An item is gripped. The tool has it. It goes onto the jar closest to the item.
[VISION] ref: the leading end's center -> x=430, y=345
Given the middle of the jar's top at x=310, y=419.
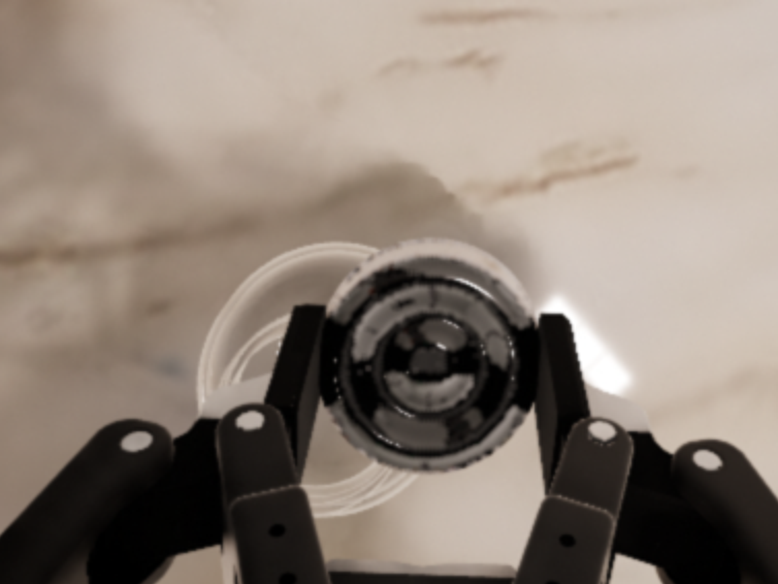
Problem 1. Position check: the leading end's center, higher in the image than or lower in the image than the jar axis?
Higher

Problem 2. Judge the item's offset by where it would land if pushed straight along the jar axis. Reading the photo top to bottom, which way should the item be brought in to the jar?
Toward the bottom

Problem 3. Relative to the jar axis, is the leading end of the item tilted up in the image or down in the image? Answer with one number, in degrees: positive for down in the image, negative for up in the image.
-9

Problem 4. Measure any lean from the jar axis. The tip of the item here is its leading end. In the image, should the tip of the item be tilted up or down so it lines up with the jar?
down

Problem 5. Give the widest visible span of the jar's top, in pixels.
203 px

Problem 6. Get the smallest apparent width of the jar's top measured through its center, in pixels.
189 px

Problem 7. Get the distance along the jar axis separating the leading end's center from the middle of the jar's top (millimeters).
8.3 mm

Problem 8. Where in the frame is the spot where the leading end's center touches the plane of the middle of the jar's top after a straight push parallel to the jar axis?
x=430, y=338

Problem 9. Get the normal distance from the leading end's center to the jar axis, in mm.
35.2 mm
